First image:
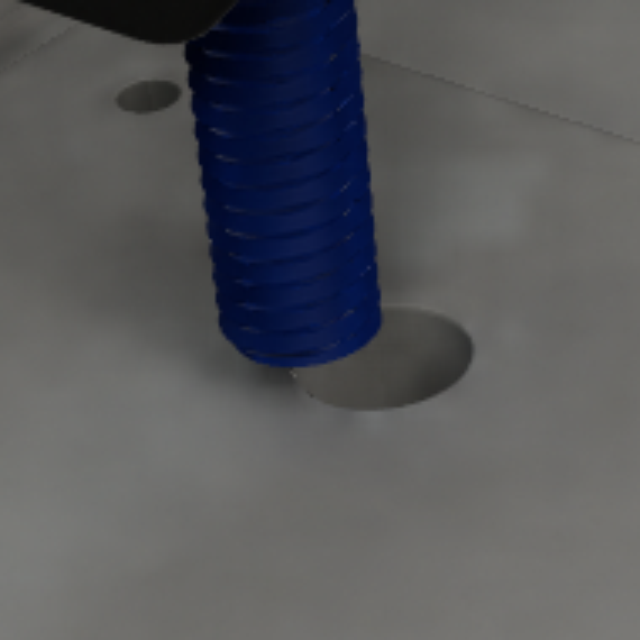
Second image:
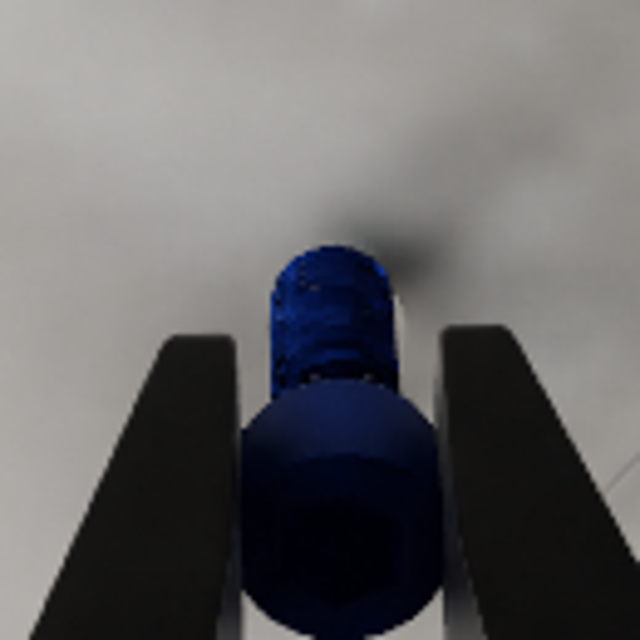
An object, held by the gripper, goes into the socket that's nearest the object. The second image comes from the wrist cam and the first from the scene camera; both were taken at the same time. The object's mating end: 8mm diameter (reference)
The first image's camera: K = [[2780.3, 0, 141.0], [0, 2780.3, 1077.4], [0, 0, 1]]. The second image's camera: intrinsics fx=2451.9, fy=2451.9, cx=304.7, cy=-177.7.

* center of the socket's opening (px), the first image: (381, 355)
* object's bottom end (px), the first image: (300, 324)
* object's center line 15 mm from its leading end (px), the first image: (270, 38)
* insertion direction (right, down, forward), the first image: [0.14, 0.67, 0.73]
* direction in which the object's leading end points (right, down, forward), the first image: [0.13, 0.68, 0.72]
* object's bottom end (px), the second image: (331, 295)
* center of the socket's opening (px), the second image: (336, 328)
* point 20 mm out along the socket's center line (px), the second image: (342, 498)
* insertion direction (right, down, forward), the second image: [0.00, -0.32, 0.95]
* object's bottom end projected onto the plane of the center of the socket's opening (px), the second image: (331, 278)
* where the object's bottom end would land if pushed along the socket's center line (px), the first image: (305, 363)
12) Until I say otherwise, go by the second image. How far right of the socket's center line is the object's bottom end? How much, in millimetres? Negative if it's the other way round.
-0.3
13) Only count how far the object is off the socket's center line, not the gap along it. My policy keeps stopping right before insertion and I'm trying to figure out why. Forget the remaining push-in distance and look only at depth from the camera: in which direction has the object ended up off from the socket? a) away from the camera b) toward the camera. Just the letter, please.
b
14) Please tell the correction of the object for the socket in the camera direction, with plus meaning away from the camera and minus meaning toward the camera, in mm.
+3.9 mm
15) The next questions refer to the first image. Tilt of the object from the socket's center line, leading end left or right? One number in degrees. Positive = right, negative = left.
0
